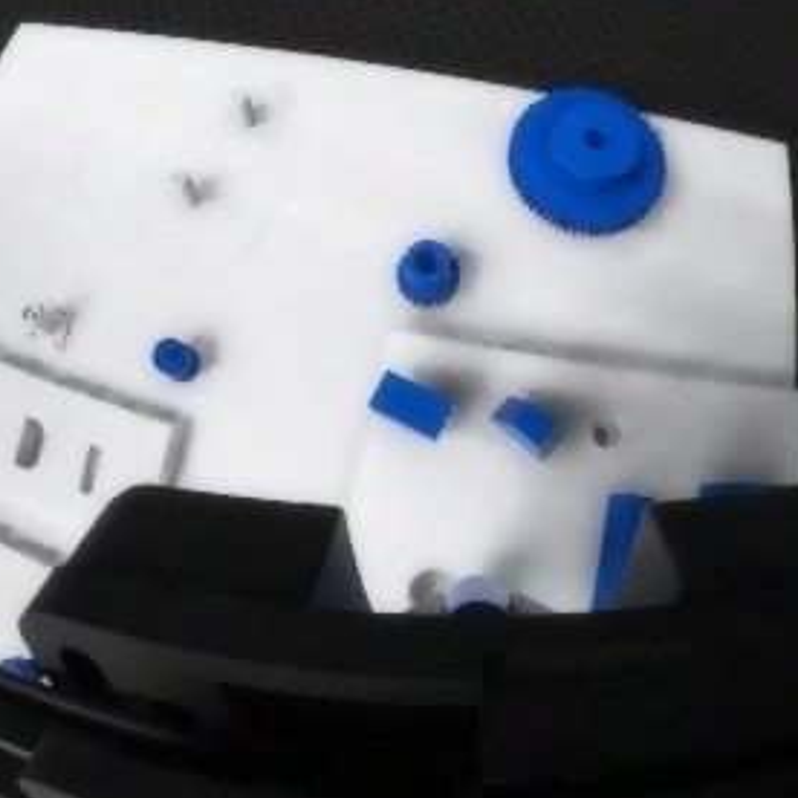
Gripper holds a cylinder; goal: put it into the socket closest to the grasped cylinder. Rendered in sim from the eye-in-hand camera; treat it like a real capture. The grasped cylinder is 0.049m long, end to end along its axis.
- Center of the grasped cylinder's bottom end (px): (476, 600)
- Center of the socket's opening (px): (436, 594)
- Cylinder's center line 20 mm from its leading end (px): (477, 612)
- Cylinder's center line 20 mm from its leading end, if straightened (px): (481, 613)
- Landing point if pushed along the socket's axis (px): (473, 594)

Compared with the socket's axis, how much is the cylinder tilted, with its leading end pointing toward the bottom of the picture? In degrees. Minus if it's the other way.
1

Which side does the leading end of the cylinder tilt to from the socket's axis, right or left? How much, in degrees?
Right, 3°
